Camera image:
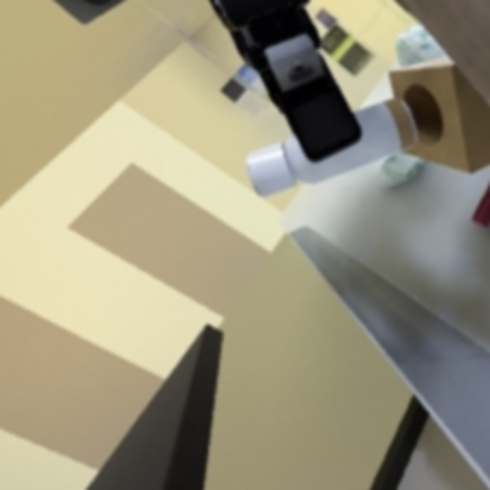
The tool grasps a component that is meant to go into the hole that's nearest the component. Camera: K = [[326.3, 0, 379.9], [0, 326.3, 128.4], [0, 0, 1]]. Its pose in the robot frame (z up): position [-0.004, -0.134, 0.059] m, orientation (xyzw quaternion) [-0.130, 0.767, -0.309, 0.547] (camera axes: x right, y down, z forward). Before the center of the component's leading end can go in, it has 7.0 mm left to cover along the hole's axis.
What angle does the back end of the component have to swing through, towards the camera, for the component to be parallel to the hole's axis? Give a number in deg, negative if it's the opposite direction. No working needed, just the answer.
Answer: 15
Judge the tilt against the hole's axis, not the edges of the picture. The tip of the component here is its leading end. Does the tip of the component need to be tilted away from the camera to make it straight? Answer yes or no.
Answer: yes
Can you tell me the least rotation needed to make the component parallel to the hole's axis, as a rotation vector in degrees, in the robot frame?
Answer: [0, -8, 13]
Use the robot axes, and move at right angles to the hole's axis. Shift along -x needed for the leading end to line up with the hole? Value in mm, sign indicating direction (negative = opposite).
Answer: 0.2
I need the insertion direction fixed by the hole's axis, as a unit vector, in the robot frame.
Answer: [0.04, -0.83, -0.55]
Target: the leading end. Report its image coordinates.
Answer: (407, 121)
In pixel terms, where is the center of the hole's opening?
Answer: (421, 115)
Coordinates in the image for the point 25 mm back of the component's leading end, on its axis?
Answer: (350, 141)
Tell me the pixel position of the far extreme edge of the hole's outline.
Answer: (406, 121)
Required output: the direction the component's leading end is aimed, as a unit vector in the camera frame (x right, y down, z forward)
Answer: [0.93, -0.33, 0.18]
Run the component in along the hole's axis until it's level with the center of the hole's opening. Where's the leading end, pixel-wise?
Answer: (421, 116)
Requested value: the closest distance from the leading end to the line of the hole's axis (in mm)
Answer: 0.2
